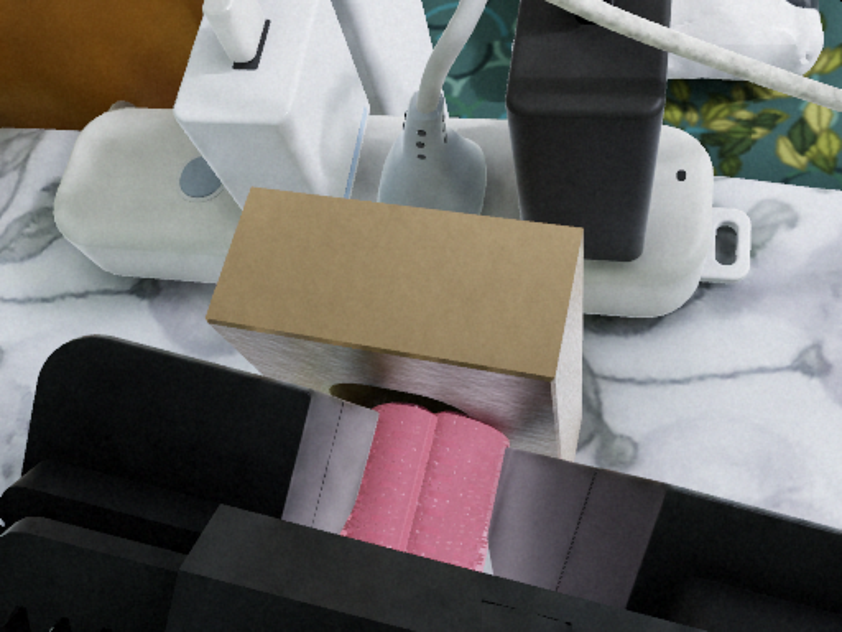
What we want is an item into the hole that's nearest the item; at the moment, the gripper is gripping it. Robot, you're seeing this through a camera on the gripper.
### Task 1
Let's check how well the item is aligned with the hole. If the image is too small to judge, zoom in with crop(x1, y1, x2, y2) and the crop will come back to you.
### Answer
crop(250, 232, 650, 632)
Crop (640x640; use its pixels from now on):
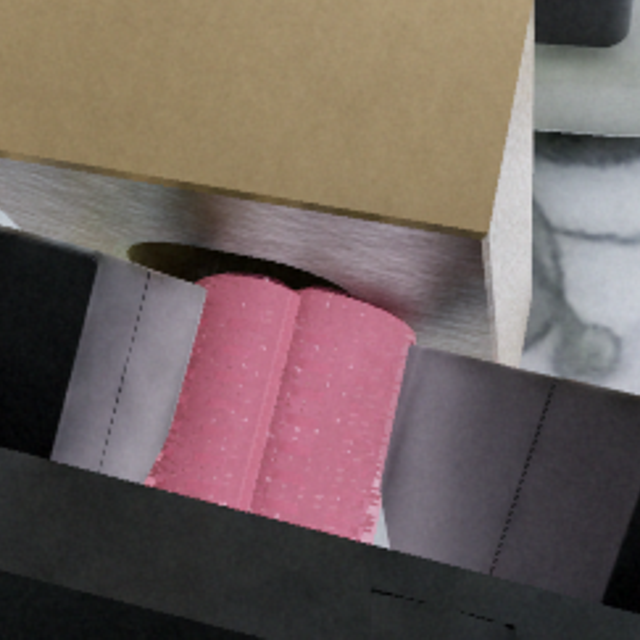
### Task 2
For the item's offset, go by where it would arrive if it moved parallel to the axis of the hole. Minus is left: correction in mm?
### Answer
-8 mm
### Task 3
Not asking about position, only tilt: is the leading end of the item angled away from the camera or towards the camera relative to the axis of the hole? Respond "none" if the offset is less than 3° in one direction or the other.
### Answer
none
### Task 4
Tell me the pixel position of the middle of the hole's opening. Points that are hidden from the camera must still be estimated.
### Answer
x=244, y=283
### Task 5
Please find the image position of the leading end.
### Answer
x=306, y=307
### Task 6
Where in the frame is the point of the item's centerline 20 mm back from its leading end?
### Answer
x=267, y=469
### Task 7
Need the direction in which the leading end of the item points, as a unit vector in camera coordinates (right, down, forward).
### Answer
[0.24, -0.90, 0.36]
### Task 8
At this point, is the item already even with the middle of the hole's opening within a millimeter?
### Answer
Yes
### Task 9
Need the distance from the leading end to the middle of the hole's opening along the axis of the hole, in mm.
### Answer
1 mm
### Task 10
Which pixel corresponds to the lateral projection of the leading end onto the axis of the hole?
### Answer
x=243, y=288
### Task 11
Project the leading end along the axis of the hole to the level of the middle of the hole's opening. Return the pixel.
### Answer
x=307, y=303
